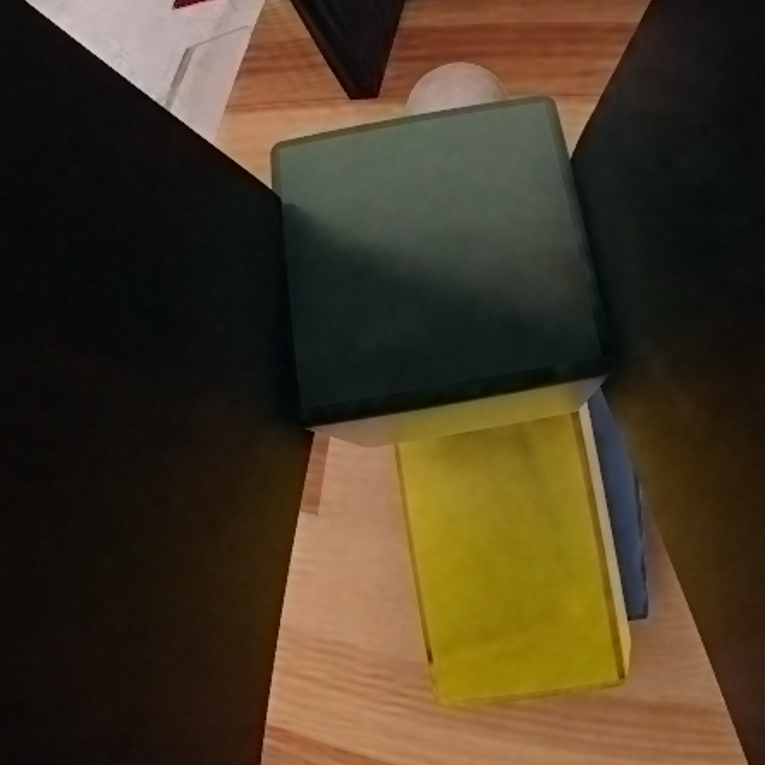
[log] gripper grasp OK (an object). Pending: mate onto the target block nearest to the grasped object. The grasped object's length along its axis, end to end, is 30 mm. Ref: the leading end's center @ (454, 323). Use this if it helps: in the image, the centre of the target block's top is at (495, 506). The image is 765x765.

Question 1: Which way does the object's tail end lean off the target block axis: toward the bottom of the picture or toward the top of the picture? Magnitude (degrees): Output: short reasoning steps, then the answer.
Leading end at (454, 323)
20 mm back along its center line: (440, 277)
If it were straight, that would be at (403, 274)
The difference has a component of 4.6 px toward the bottom of the picture
At about 9.04 px/mm, that's 4.6 / 9.04 = 0.5 mm
Its tail end leans asin(0.5 / 20) = 1° that way, so its leading end points toward the top of the picture
So: 1° down
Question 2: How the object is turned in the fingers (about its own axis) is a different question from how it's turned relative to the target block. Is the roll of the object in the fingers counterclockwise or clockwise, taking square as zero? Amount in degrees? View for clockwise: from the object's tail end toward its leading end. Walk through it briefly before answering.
Across its leading end, its midline runs from (346, 342) to (562, 304)
Square in the fingers, that would run from (346, 338) to (563, 308)
So it's rolled about 2° counterclockwise
So: 2° counterclockwise
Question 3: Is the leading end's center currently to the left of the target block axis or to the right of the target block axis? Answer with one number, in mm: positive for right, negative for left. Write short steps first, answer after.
Leading end at (454, 323), target block at (495, 506)
Gap along the axis ≈ 14.2 mm
Pushed straight on, it lands at (478, 347)
Its miss has a component of 16.9 px left
Scale that way ≈ 6.57 px/mm
Offset = 16.9 / 6.57 = 2.6 mm
So: -2.6
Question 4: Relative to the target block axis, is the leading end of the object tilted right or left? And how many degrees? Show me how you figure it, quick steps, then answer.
Leading end at (454, 323)
20 mm back along its center line: (440, 277)
If it were straight, that would be at (403, 274)
The difference has a component of 35.9 px right
At about 9.1 px/mm, that's 35.9 / 9.1 = 3.9 mm
Its tail end leans asin(3.9 / 20) = 11° that way, so its leading end points left
So: 11° left
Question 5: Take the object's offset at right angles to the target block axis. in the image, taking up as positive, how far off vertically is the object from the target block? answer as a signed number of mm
+24.1 mm
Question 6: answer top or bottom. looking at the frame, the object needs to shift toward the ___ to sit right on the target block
bottom
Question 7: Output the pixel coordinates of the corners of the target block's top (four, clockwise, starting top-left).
(377, 333), (555, 293), (629, 687), (433, 710)
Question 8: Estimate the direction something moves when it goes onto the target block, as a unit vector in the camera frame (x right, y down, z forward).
[0.21, 0.29, 0.94]
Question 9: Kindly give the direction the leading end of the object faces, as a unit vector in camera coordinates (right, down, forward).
[0.01, 0.27, 0.96]
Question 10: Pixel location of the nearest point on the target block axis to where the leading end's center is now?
(471, 507)
